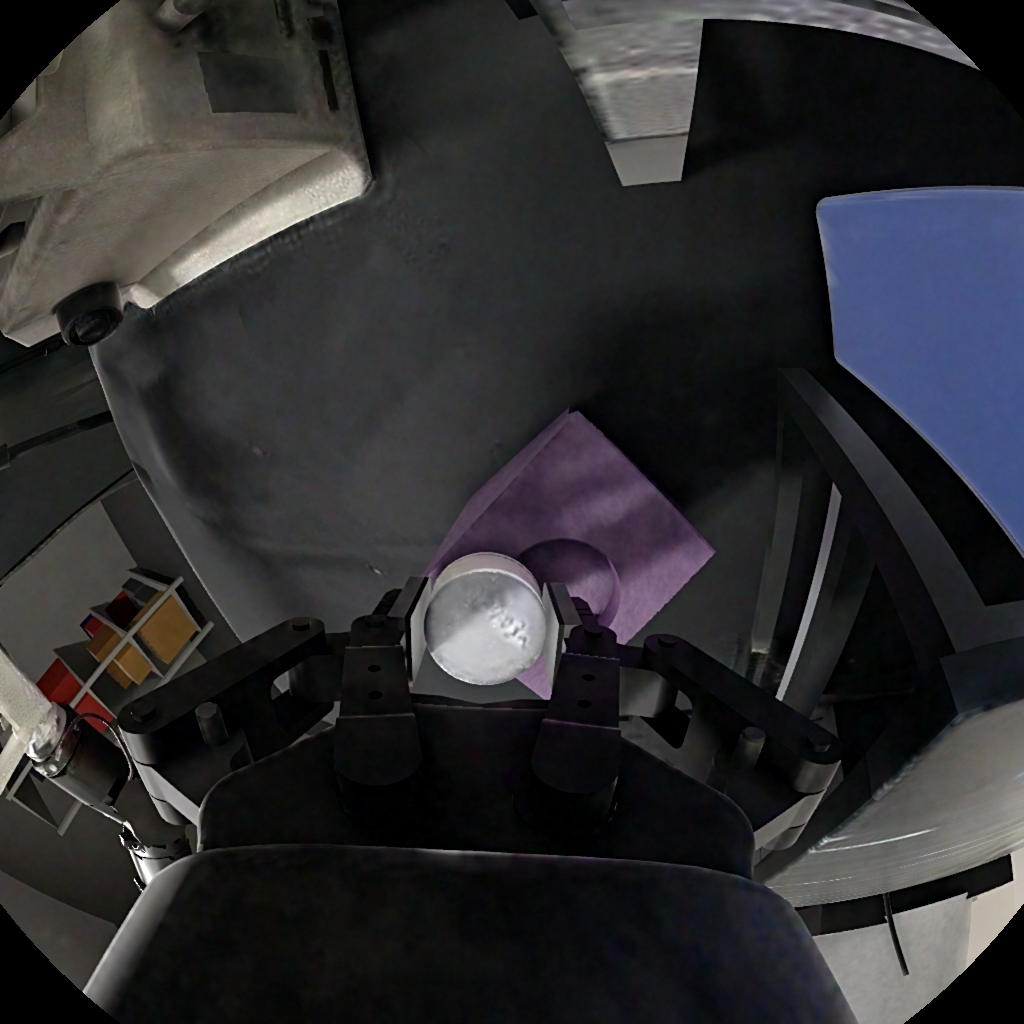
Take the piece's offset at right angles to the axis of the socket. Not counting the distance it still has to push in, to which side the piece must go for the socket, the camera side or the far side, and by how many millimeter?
To the camera side, 1.0 mm.
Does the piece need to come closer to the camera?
Yes.
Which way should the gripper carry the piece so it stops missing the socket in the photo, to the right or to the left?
It should carry it to the right.
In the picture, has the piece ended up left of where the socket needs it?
Yes
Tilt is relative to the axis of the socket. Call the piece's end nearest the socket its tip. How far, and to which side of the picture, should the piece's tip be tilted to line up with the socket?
4° to the right
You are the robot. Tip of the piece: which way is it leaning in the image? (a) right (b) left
b
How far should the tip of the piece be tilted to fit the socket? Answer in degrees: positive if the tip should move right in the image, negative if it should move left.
+4°
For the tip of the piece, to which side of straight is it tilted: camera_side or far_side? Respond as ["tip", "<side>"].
["tip", "far_side"]
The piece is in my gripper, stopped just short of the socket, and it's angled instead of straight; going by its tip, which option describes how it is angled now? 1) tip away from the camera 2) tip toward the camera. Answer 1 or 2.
1
